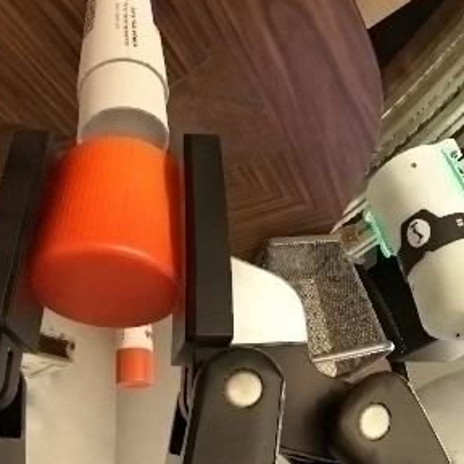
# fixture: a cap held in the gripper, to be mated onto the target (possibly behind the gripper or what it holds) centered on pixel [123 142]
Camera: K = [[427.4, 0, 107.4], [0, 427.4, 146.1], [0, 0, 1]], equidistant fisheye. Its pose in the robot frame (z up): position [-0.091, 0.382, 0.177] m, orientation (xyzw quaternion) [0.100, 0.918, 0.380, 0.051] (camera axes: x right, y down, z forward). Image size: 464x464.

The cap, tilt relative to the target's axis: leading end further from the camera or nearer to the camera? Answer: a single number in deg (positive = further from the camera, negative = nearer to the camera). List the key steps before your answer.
If it were straight, the cap would be seen about 51° from end-on
It's seen about 46° from end-on
Its back end leans 51 - 46 = 5° nearer to the camera, so its leading end points further from the camera
Answer: 5

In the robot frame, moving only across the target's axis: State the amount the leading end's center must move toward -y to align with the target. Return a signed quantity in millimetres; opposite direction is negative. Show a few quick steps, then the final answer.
Move to the right ≈ 1.0 mm, along [-0.98, 0.20, 0.00]
Move further from the camera ≈ 9.5 mm, along [0.20, 0.98, 0.00]
y: 1.0 × 0.2 + 9.5 × 0.98 = 9.5 mm
Answer: -9.5

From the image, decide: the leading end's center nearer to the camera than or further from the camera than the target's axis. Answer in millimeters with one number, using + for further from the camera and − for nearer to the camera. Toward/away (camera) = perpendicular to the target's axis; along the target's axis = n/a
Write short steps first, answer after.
Leading end at (118, 187), target at (123, 142)
Gap along the axis ≈ 22.8 mm
Pushed straight on, it lands at (118, 114)
Its miss has a component of 28.0 px nearer to the camera
Scale that way ≈ 2.96 px/mm
Offset = 28.0 / 2.96 = 9.5 mm
Answer: -9.5

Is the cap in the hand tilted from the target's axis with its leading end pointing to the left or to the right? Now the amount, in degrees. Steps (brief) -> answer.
Leading end at (118, 187)
20 mm back along its center line: (107, 269)
If it were straight, that would be at (118, 274)
The difference has a component of 10.8 px to the left
At about 5.76 px/mm, that's 10.8 / 5.76 = 1.9 mm
Its back end leans asin(1.9 / 20) = 5° that way, so its leading end points to the right
Answer: 5 deg right

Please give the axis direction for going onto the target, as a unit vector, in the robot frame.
[0.00, 0.00, -1.00]

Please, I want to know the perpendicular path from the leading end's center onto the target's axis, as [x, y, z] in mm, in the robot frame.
[0.9, 9.5, 0.0]
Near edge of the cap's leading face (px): (118, 135)
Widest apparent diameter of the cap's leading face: 131 px
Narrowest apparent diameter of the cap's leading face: 92 px
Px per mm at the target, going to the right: 3.9
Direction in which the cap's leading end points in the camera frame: [0.11, -0.64, 0.76]
